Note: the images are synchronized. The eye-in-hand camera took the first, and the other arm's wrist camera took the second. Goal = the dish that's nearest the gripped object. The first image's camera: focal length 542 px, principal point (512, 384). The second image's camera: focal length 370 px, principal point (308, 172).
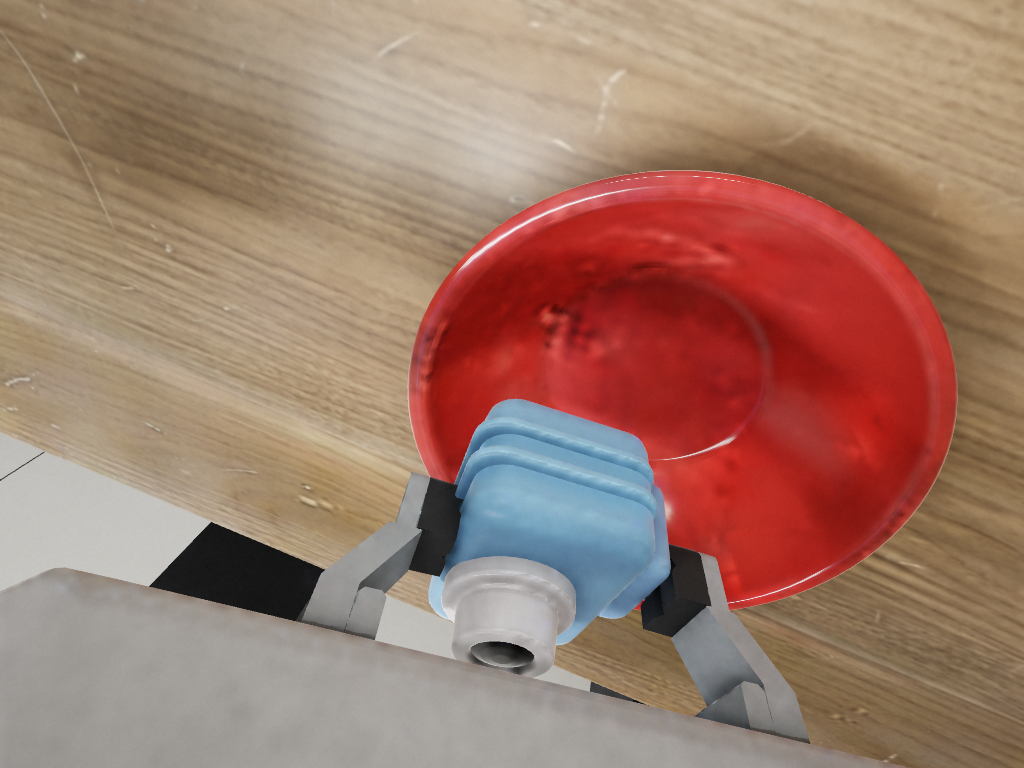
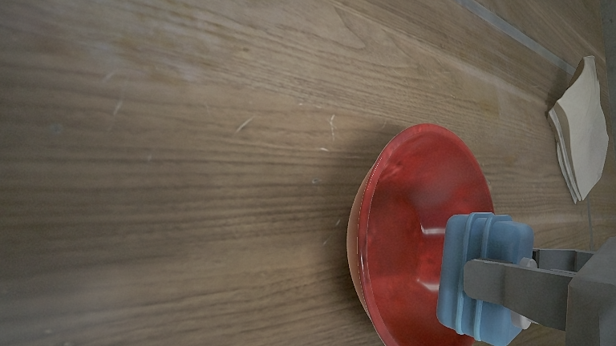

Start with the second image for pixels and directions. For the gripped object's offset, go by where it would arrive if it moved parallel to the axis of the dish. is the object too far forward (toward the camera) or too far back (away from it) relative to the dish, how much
too far forward, 29.0 mm

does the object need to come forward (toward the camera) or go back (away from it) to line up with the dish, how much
back, 29.0 mm

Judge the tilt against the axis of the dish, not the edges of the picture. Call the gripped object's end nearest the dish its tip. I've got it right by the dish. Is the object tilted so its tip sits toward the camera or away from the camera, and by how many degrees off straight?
Tip toward the camera, 10°

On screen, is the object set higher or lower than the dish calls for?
lower

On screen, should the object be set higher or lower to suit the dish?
higher

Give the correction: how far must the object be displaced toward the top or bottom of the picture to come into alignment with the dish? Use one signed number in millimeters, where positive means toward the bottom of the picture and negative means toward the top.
-13.9 mm

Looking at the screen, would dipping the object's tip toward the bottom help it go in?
Yes

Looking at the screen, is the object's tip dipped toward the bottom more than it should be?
No
